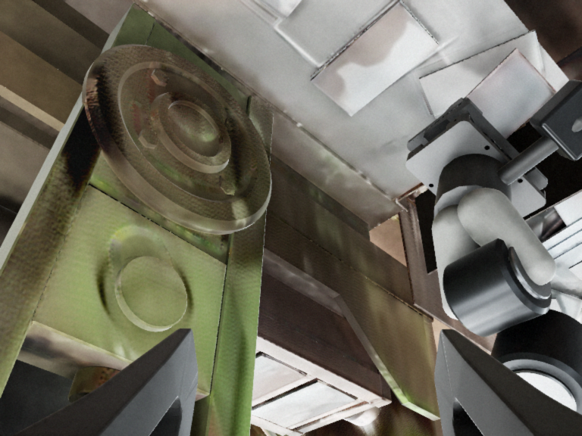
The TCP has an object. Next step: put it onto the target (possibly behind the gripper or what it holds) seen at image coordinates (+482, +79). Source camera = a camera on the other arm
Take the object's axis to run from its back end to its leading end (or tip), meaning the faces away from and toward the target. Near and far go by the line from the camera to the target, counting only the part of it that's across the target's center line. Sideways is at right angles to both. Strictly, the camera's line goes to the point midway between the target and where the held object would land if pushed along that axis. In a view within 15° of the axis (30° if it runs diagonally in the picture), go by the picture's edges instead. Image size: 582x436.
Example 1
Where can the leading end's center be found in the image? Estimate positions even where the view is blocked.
(488, 115)
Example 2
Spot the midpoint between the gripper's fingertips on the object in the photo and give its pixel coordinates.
(478, 124)
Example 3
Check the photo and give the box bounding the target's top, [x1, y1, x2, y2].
[418, 30, 546, 122]
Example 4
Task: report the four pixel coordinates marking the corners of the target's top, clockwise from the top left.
(418, 79), (535, 30), (546, 80), (436, 122)
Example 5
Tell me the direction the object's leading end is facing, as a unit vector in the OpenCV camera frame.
[0.02, -0.44, 0.90]
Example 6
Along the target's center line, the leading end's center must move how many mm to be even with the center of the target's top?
52 mm
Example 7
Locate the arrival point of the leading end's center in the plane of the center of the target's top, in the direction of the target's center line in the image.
(476, 85)
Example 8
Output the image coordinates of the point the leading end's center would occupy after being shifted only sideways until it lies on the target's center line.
(494, 109)
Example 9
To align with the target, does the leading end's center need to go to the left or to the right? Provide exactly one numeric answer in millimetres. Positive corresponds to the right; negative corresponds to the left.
7
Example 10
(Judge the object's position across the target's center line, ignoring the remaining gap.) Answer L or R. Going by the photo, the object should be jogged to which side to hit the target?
R
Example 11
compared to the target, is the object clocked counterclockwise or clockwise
counterclockwise
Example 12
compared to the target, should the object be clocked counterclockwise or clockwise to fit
clockwise
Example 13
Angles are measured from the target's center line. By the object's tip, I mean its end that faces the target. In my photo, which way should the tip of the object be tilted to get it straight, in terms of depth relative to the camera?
Toward the camera
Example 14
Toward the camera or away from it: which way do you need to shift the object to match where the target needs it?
Toward
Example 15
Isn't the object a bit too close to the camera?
No
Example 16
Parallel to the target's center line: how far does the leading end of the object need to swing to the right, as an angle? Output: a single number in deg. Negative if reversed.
10.6
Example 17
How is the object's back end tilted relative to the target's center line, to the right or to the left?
right
